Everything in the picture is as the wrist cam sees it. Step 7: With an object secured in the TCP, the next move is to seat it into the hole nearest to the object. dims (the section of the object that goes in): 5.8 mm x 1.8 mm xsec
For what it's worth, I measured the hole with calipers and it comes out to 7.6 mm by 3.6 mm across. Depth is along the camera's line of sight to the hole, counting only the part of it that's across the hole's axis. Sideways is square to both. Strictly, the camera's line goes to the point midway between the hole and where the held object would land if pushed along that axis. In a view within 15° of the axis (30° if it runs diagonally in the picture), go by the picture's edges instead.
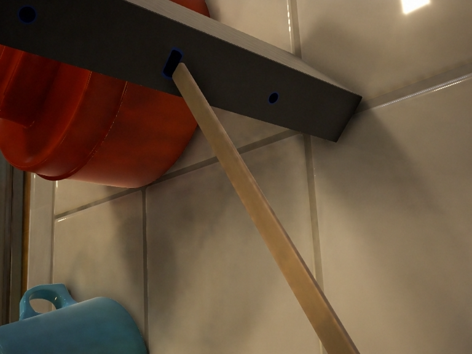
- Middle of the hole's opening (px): [172, 63]
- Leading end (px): [177, 69]
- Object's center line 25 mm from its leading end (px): [211, 128]
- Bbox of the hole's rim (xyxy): [163, 49, 181, 77]
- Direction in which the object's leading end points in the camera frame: [-0.39, -0.68, 0.61]
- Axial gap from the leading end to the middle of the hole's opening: 3.1 mm
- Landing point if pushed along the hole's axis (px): [172, 65]

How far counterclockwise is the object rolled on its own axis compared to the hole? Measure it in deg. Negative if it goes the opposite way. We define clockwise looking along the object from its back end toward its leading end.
+2

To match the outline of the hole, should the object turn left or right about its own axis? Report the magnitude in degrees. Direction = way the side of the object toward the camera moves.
2° right

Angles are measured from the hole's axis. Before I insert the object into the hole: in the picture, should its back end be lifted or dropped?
Lifted

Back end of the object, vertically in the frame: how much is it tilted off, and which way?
13°, down

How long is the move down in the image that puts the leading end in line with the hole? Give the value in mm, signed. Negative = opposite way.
-0.4
